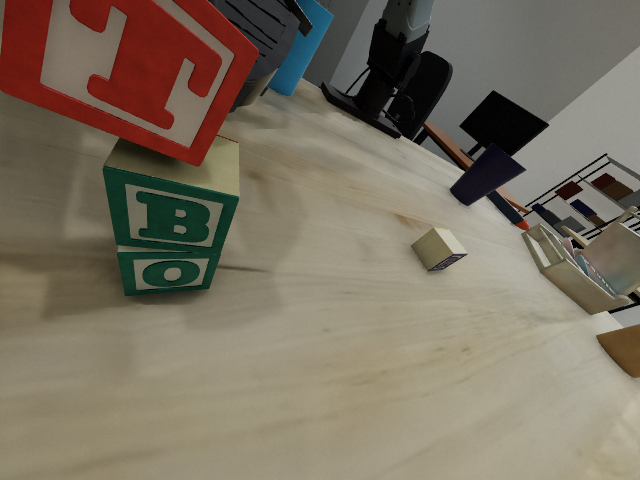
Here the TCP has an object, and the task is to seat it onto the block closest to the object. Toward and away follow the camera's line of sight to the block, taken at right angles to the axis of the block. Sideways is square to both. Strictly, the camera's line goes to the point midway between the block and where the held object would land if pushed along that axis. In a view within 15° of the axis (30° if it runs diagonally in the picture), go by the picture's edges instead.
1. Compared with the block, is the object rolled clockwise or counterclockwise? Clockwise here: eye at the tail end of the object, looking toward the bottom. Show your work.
Across its bottom, its midline runs from x=19, y=60 to x=189, y=139
Matched to the block, that would run from x=26, y=56 to x=189, y=144
So it's rolled about 13° counterclockwise
Answer: counterclockwise
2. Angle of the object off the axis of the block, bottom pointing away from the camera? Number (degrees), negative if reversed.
-9
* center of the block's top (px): x=187, y=151
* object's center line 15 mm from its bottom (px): x=143, y=43
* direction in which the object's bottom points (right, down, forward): [-0.63, 0.68, 0.37]
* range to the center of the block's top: 7.9 cm
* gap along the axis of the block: 7.1 mm
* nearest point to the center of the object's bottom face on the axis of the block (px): x=190, y=128
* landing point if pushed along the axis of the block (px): x=125, y=135
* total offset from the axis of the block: 13.7 mm
